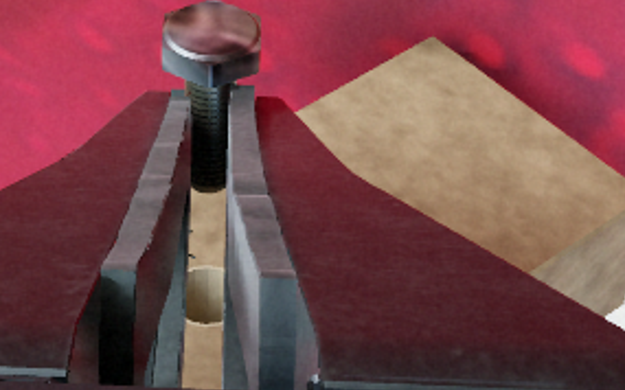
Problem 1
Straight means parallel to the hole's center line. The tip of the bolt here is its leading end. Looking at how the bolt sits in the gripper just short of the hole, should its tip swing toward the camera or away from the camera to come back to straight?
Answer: Its tip should swing 4° away from the camera.
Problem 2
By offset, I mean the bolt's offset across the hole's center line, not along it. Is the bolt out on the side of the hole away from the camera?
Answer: No
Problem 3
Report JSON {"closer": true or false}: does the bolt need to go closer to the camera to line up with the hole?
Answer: {"closer": false}
